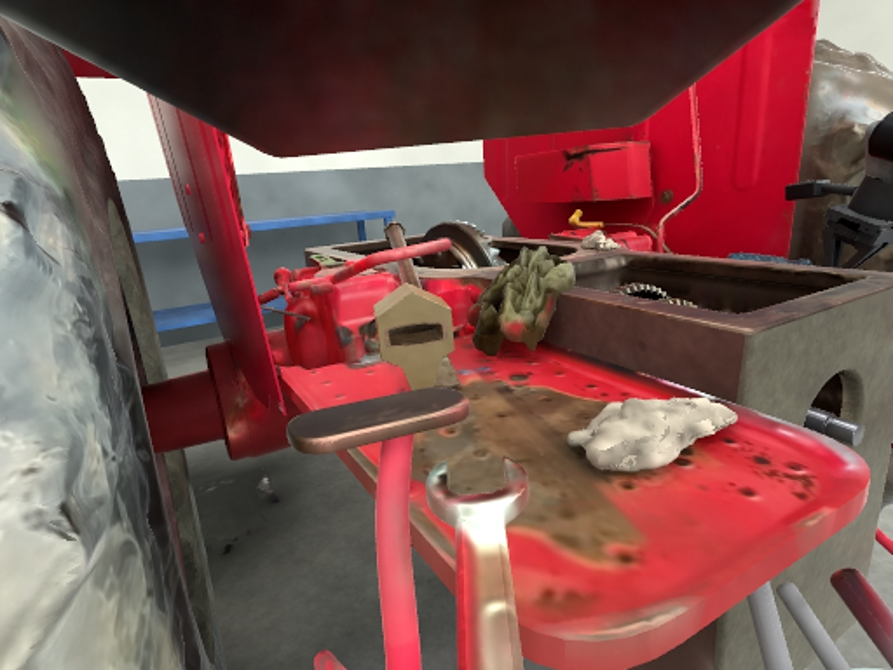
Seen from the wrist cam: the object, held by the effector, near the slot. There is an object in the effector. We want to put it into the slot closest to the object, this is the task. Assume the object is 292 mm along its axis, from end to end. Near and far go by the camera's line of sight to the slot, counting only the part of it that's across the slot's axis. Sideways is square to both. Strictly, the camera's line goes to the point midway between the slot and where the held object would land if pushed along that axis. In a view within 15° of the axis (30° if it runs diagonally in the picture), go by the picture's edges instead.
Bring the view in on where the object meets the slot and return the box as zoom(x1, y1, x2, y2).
zoom(320, 210, 780, 670)
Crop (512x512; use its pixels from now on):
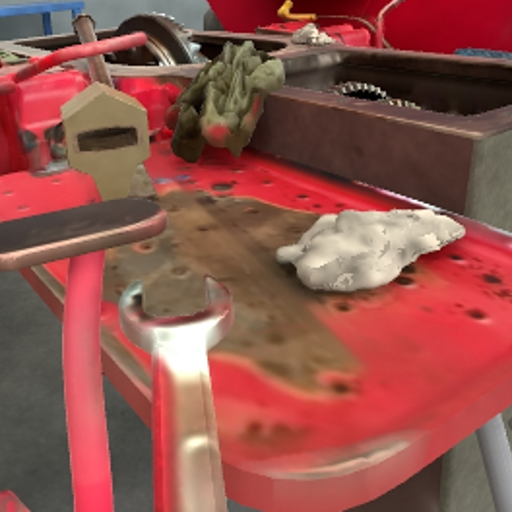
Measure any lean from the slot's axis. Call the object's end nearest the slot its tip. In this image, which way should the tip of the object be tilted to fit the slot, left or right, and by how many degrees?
Left, 11 degrees
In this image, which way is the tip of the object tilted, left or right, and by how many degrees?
Right, 11 degrees
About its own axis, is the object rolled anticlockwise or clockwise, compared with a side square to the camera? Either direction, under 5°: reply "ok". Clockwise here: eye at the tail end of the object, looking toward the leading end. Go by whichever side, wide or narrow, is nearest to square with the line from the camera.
ok
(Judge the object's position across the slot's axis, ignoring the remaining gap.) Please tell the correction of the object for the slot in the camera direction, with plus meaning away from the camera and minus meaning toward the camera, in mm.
+5 mm
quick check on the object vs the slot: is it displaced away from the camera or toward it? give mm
toward the camera, 5 mm
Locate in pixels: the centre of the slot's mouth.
(107, 139)
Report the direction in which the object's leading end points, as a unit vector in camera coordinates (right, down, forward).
[0.02, -0.30, 0.95]
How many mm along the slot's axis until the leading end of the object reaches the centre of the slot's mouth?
Unclear from this far: probably 176 to 215 mm. A closer look would help.
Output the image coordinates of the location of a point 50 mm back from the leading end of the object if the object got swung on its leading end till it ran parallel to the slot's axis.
(220, 384)
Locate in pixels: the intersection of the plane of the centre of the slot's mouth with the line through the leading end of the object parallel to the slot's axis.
(103, 133)
